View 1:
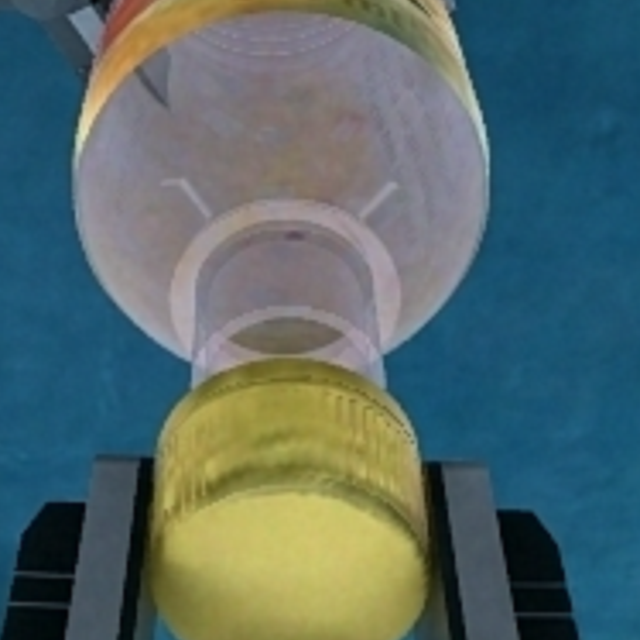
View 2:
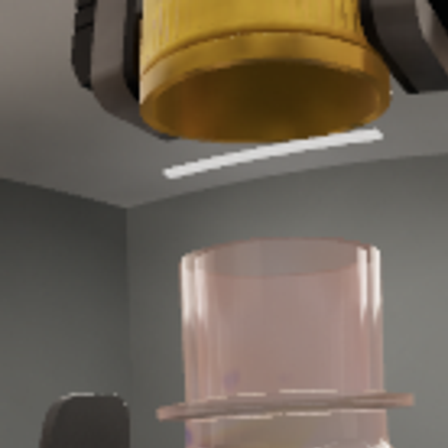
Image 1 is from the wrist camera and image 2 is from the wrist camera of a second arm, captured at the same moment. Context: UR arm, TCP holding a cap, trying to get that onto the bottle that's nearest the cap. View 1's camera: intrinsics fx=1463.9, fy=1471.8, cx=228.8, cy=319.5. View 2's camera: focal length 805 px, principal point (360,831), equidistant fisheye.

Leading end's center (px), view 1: (286,465)
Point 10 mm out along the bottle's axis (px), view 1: (288,436)
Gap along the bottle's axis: 2.1 cm
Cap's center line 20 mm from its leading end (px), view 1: (289,587)
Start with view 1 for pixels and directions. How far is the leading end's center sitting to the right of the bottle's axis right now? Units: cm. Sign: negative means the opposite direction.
0.0
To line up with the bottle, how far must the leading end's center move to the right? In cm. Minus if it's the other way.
0.0
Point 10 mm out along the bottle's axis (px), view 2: (278,188)
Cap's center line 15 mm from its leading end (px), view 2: (264,12)
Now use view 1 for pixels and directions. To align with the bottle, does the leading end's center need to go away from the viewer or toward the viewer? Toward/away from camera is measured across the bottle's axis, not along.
Away
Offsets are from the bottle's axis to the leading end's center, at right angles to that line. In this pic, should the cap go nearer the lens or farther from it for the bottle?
Farther
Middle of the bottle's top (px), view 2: (279,257)
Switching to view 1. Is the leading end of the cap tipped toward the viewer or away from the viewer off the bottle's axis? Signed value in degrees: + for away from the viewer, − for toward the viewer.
0.5
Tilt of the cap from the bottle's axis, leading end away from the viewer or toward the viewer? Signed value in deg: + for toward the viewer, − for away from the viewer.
-0.5
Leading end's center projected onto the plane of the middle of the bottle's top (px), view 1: (285,360)
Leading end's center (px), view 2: (265,105)
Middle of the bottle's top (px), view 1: (287,387)
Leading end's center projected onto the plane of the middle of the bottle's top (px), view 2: (268,251)
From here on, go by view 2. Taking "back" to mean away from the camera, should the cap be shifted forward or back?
back
